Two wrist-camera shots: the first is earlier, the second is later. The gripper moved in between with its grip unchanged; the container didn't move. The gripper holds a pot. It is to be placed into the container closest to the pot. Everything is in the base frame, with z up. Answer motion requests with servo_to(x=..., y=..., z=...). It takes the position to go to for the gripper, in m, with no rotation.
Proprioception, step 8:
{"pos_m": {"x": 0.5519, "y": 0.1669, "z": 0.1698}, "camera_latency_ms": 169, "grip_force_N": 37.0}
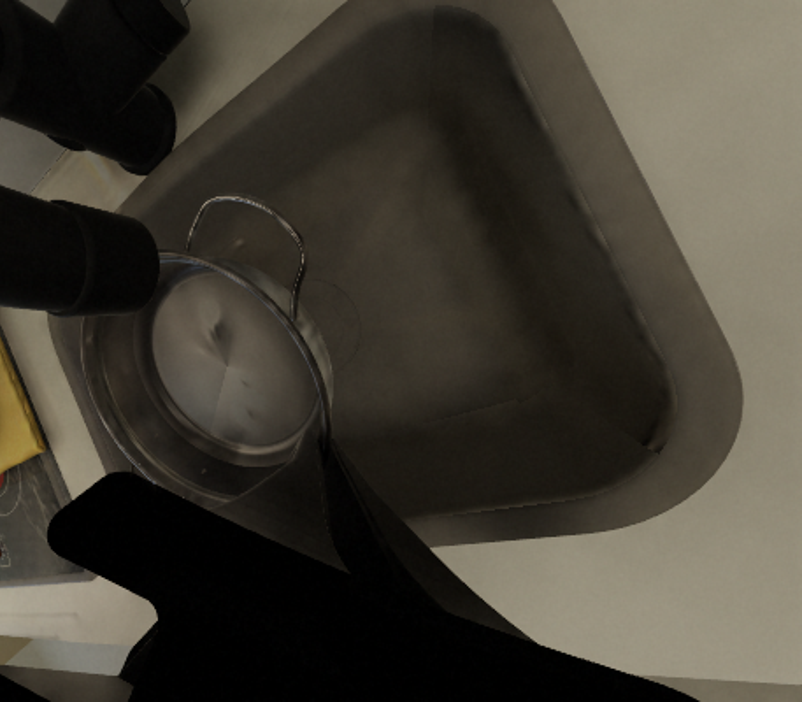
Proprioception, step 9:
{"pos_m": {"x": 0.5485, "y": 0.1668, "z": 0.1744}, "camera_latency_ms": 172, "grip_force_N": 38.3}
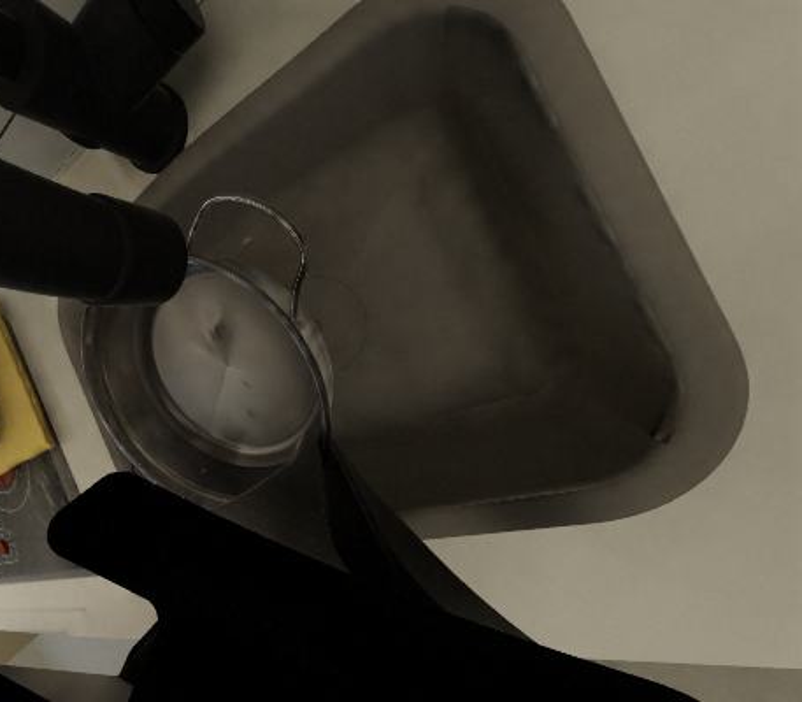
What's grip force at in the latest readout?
38.3 N

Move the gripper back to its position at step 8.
servo_to(x=0.5519, y=0.1669, z=0.1698)
